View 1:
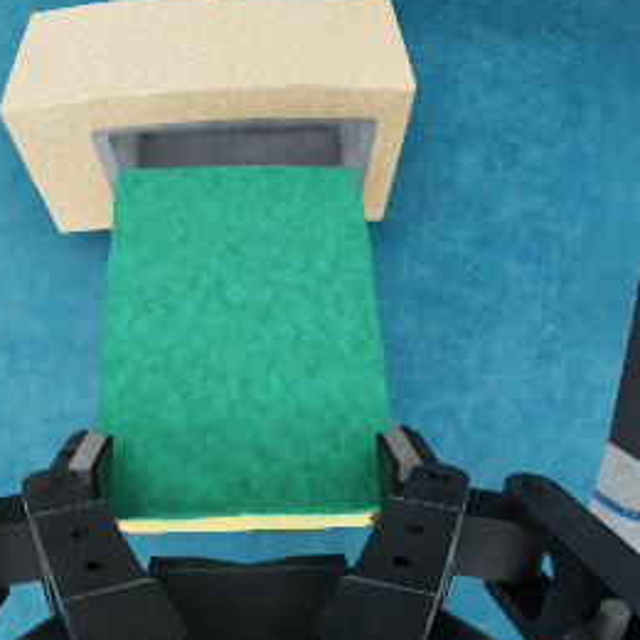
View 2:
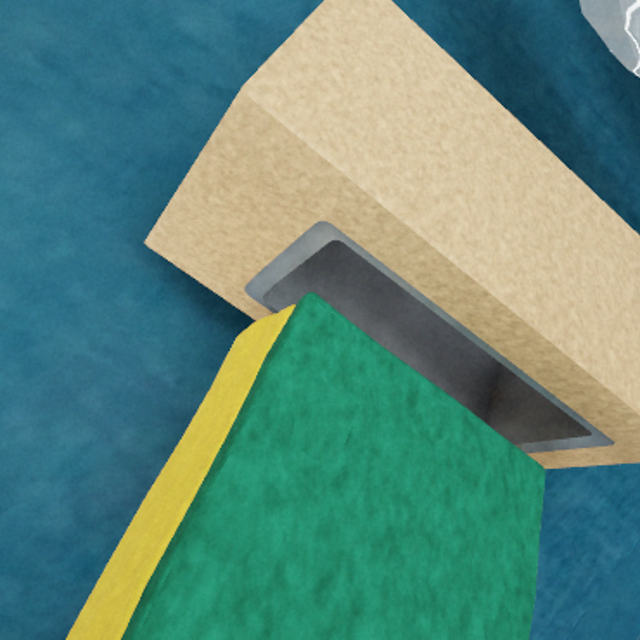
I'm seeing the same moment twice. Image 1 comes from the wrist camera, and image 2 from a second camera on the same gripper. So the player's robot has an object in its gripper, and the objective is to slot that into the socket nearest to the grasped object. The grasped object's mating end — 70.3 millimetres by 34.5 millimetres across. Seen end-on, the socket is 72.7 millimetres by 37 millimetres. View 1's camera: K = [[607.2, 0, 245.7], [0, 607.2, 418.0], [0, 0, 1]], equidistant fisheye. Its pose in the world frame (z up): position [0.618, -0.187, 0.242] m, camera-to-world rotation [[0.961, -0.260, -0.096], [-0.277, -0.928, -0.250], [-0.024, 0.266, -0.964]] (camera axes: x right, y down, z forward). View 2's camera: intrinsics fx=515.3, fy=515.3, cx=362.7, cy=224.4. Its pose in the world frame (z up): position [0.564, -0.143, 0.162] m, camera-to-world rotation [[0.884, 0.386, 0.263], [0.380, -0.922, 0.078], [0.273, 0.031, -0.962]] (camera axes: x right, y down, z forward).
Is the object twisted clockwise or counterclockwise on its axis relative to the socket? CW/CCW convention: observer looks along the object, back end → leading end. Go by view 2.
clockwise

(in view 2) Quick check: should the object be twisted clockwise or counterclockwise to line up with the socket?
counterclockwise

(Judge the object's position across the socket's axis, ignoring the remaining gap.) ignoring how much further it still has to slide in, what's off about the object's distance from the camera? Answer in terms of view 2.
it's too far

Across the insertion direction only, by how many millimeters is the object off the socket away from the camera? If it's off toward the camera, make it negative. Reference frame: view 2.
+6.2 mm
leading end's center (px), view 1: (236, 197)
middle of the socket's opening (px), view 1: (236, 166)
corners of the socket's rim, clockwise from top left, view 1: (105, 133), (361, 123), (348, 200), (130, 208)
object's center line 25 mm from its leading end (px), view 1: (238, 264)
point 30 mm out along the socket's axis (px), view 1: (236, 246)
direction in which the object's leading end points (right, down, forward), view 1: [-0.02, -0.95, 0.31]
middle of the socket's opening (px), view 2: (419, 363)
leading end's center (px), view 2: (390, 393)
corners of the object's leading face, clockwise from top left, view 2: (239, 326), (314, 284), (547, 463), (443, 468)
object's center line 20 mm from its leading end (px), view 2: (361, 481)
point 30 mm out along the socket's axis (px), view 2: (375, 499)
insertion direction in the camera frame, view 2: [0.34, -0.69, 0.64]
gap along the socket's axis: 6.5 mm
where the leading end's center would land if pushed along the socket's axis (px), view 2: (399, 369)
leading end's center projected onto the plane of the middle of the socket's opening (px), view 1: (236, 181)

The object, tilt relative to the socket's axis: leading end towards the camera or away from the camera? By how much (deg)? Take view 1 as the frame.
0°
